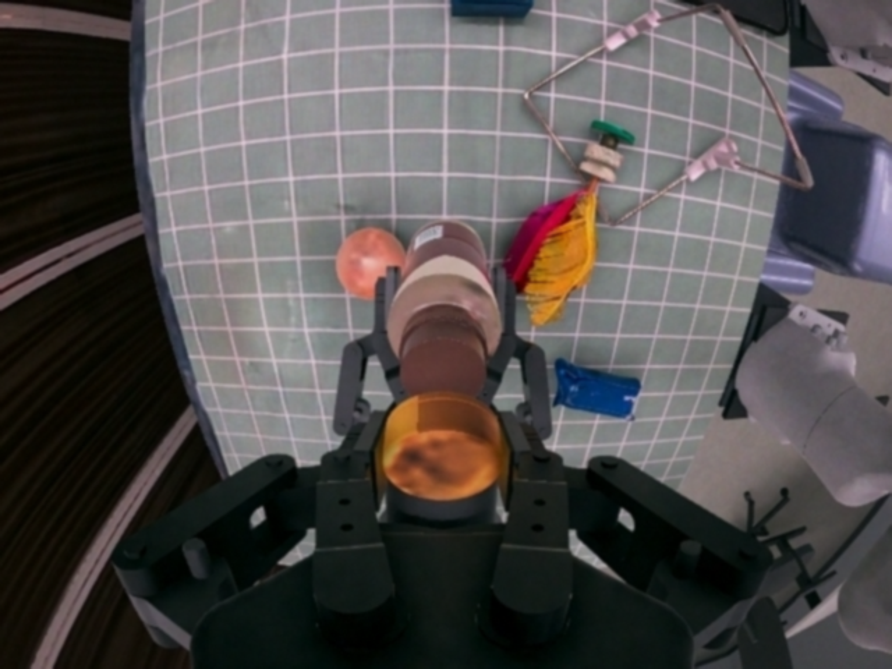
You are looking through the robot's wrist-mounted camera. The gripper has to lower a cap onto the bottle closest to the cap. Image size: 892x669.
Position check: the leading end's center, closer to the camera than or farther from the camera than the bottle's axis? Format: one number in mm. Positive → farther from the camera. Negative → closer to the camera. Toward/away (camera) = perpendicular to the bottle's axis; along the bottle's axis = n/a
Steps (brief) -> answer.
Leading end at [442, 432], bottle at [442, 376]
Gap along the axis ≈ 27.7 mm
Pushed straight on, it lands at [443, 387]
Its miss has a component of 11.8 px farther from the camera
Scale that way ≈ 2.06 px/mm
Offset = 11.8 / 2.06 = 5.7 mm
=> 5.7
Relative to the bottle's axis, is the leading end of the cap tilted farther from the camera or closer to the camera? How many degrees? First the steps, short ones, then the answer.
Leading end at [442, 432]
10 mm back along its center line: [442, 454]
If it were straight, that would be at [442, 452]
The difference has a component of 2.6 px farther from the camera
At about 2.14 px/mm, that's 2.6 / 2.14 = 1.2 mm
Its tail end leans asin(1.2 / 10) = 7° that way, so its leading end points closer to the camera
=> 7° closer
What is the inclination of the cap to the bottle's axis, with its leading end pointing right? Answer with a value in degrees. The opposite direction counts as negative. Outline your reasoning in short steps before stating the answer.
Leading end at [442, 432]
10 mm back along its center line: [442, 454]
If it were straight, that would be at [442, 452]
The difference has a component of 0.3 px right
At about 3.02 px/mm, that's 0.3 / 3.02 = 0.1 mm
Its tail end leans asin(0.1 / 10) = 1° that way, so its leading end points left
=> -1
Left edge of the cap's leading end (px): [386, 431]
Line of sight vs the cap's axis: 48°
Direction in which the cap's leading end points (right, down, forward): [-0.01, -0.56, 0.83]
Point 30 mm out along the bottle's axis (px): [442, 424]
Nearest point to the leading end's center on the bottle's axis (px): [442, 420]
